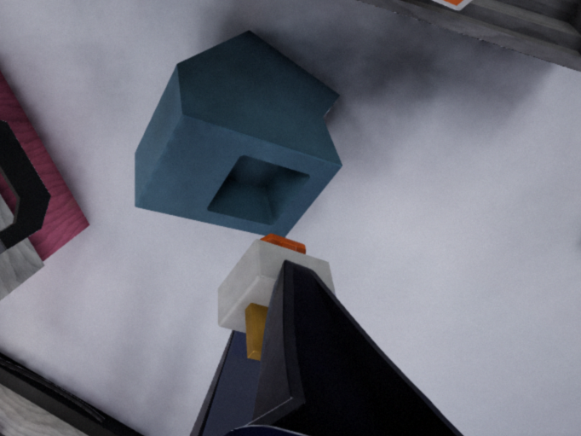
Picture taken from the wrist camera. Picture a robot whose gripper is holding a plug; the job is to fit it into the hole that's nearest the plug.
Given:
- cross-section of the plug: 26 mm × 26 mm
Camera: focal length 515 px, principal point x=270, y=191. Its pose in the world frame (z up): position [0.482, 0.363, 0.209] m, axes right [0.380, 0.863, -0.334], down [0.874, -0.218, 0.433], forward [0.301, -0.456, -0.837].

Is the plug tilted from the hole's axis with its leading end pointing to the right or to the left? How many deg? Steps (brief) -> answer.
Leading end at x=271, y=258
10 mm back along its center line: x=273, y=283
If it were straight, that would be at x=277, y=284
The difference has a component of 3.0 px to the left
At about 3.29 px/mm, that's 3.0 / 3.29 = 0.9 mm
Its rear end leans asin(0.9 / 10) = 5° that way, so its leading end points to the right
=> Right, 5°
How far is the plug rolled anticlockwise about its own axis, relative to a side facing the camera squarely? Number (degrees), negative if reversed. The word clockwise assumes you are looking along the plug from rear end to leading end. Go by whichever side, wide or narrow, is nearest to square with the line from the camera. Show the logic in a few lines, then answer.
Across its leading end, its midline runs from x=248, y=251 to x=292, y=265
Square to the camera, that would run from x=246, y=261 to x=296, y=256
So it's rolled about 33° clockwise
=> -33
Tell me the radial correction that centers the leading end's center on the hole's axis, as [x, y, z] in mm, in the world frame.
[-5.7, 3.1, 2.1]
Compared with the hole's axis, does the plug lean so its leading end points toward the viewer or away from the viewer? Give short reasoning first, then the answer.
Leading end at x=271, y=258
10 mm back along its center line: x=273, y=283
If it were straight, that would be at x=277, y=284
The difference has a component of 1.5 px toward the viewer
At about 1.83 px/mm, that's 1.5 / 1.83 = 0.8 mm
Its rear end leans asin(0.8 / 10) = 5° that way, so its leading end points away from the viewer
=> Away
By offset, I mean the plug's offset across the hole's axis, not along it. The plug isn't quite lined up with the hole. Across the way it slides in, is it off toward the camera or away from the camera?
away
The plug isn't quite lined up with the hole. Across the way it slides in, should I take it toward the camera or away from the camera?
toward
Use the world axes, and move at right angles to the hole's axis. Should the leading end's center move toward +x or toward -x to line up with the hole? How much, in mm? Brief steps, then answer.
Move to the right ≈ 0.7 mm, along [0.18, 0.88, -0.44]
Move away from the viewer ≈ -6.7 mm, along [0.86, -0.36, -0.36]
x: 0.7 × 0.18 + -6.7 × 0.86 = -5.6 mm
=> -x, 5.6 mm
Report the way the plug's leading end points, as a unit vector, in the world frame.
[-0.39, -0.26, -0.88]
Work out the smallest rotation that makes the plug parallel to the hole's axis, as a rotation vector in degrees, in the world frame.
[-4, 6, 0]
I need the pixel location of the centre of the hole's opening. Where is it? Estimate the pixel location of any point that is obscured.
x=258, y=192
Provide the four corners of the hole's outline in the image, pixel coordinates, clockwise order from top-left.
x=241, y=154, x=311, y=175, x=272, y=225, x=205, y=210
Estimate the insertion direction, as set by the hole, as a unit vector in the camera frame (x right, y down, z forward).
[-0.18, -0.71, 0.68]
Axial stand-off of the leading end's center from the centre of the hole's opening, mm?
22.9 mm
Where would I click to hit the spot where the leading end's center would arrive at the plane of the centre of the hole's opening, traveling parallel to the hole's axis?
x=259, y=206
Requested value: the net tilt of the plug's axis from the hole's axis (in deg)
7°
